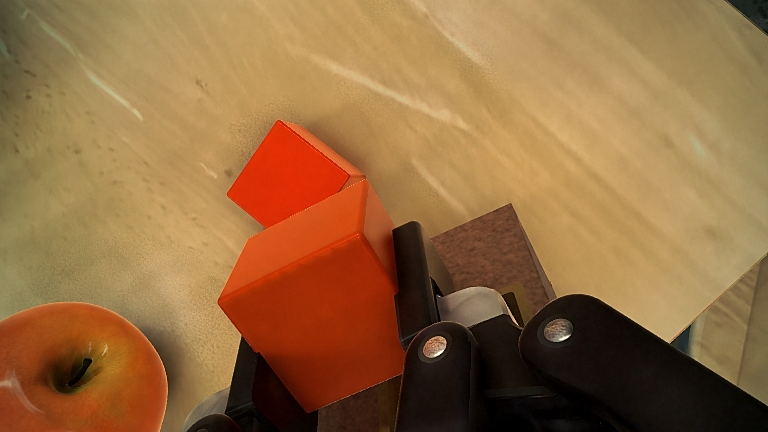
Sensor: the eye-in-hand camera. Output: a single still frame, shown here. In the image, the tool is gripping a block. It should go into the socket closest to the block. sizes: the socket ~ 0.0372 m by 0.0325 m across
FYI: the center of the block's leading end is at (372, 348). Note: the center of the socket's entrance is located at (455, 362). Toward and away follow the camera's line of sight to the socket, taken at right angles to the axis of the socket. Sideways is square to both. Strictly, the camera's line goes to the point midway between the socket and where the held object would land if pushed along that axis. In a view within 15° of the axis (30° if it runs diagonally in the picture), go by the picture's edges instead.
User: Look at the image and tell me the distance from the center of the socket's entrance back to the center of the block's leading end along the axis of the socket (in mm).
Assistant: 18 mm
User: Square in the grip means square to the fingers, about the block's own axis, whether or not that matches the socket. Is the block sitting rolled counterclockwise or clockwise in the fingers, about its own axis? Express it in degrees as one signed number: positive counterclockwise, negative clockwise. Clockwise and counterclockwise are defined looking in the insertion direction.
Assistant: +1
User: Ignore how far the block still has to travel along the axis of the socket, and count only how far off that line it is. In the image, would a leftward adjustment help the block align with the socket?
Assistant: No
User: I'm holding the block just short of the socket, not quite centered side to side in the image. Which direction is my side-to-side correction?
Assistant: Rightward.
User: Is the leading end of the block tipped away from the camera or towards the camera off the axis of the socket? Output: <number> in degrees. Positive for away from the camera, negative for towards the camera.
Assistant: -9
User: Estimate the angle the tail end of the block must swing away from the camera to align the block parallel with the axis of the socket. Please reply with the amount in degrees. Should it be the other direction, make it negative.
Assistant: -9
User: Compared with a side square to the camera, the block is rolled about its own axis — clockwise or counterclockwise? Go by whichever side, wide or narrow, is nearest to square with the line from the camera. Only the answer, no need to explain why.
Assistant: clockwise
